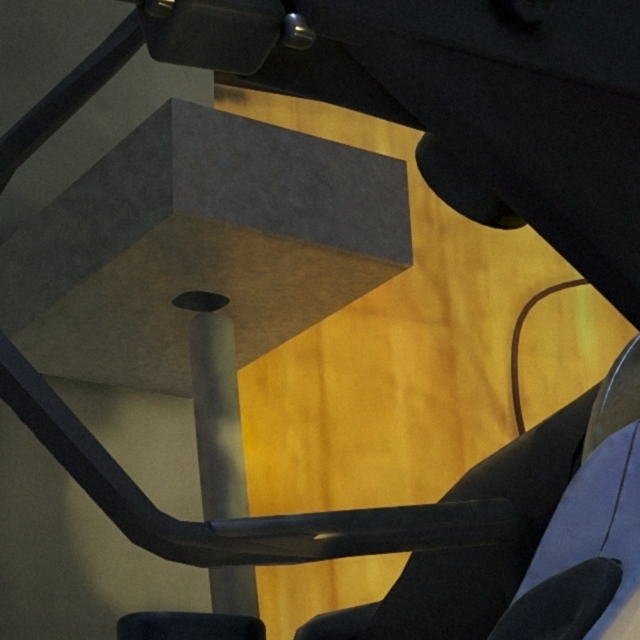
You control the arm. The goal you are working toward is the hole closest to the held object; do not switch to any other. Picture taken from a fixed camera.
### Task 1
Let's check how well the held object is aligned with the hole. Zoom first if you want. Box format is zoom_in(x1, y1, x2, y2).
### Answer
zoom_in(100, 250, 340, 490)
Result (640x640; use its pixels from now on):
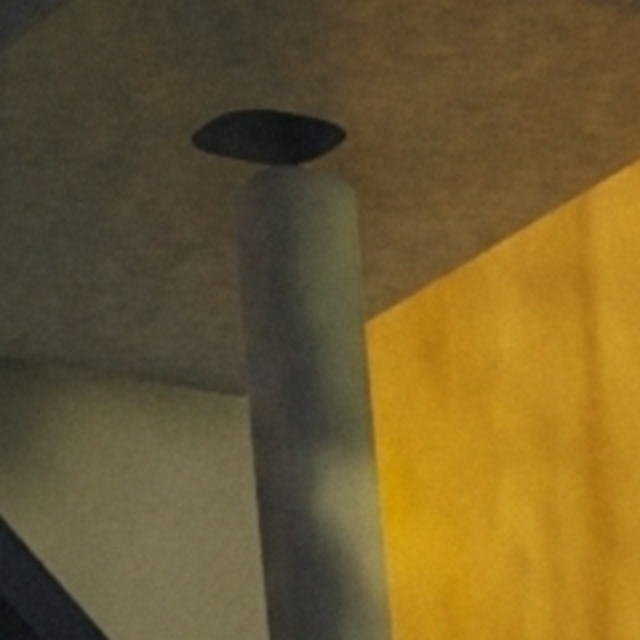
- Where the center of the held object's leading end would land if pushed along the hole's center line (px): (291, 133)

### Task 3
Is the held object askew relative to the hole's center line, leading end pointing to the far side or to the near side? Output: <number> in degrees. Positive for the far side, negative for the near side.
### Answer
+7
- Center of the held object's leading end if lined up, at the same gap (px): (269, 191)

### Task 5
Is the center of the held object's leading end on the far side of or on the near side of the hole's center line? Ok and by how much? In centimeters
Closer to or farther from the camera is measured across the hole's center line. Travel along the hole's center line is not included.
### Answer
Near side, 0.1 cm

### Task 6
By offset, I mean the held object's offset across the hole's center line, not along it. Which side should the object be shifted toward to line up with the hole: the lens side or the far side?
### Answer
the far side
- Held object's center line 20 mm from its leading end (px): (308, 377)
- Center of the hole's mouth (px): (268, 137)

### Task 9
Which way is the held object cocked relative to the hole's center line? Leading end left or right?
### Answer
Left
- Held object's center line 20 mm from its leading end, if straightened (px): (296, 389)
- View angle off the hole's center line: 67°
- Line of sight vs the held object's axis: 61°
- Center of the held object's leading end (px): (292, 186)
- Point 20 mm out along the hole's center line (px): (272, 338)
